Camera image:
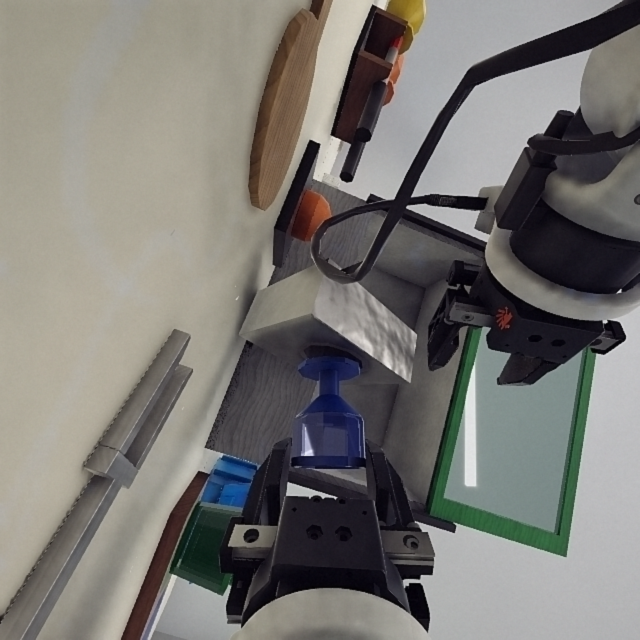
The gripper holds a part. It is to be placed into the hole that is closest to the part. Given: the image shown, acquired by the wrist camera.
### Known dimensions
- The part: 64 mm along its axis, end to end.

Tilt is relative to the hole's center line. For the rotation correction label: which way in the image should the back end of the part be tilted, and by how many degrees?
Left, 14°
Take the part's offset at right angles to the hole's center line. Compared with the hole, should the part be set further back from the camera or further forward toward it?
Further back
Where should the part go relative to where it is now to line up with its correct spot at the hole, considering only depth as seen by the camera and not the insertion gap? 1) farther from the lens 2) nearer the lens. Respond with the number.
1
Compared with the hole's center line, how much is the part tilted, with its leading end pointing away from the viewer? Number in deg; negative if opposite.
1
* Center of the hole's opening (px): [332, 359]
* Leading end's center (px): [329, 367]
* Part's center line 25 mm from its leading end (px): [329, 402]
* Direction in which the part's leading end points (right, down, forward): [0.02, -0.88, 0.47]
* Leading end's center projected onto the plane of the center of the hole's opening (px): [331, 357]
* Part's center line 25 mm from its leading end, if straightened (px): [319, 401]
